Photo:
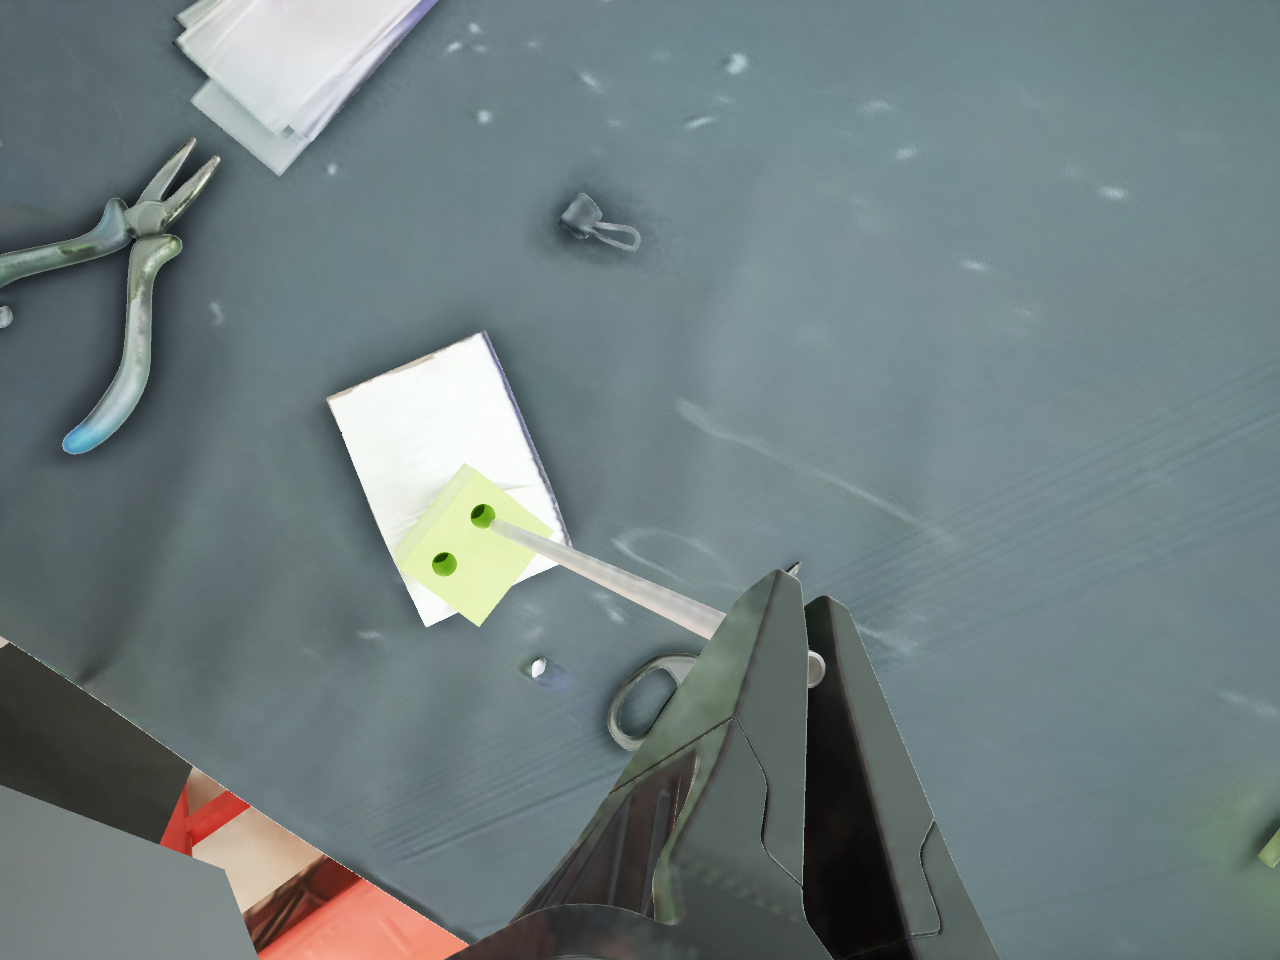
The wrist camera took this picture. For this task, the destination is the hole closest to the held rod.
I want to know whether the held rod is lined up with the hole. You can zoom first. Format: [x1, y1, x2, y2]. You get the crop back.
[420, 470, 520, 570]
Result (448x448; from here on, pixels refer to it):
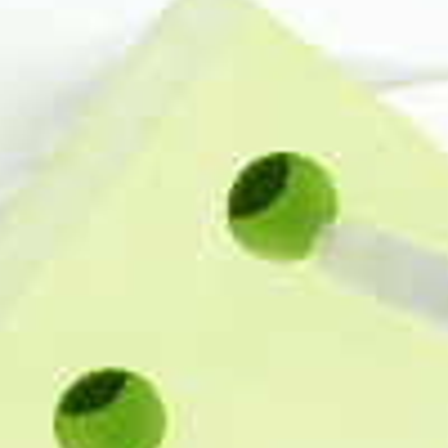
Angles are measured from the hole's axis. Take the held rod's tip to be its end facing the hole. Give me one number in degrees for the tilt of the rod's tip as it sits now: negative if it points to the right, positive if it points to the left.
+2.5°
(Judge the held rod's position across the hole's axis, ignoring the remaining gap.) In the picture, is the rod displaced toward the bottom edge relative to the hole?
Yes
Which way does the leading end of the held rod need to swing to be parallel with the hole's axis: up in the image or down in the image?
Up
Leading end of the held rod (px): [342, 249]
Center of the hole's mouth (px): [282, 207]
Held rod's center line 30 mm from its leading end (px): [416, 284]
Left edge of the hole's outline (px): [225, 209]
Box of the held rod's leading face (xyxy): [310, 217, 373, 280]
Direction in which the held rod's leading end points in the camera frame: [-0.32, -0.04, 0.95]
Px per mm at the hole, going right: 12.3
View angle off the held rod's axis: 11.5°
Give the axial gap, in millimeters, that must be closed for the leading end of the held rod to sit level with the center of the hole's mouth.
Hard to tell from nearly end-on: about 0 to 17 mm. A side view would settle it.
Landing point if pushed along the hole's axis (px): [323, 232]
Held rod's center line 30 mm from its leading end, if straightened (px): [398, 300]
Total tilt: 3.3°
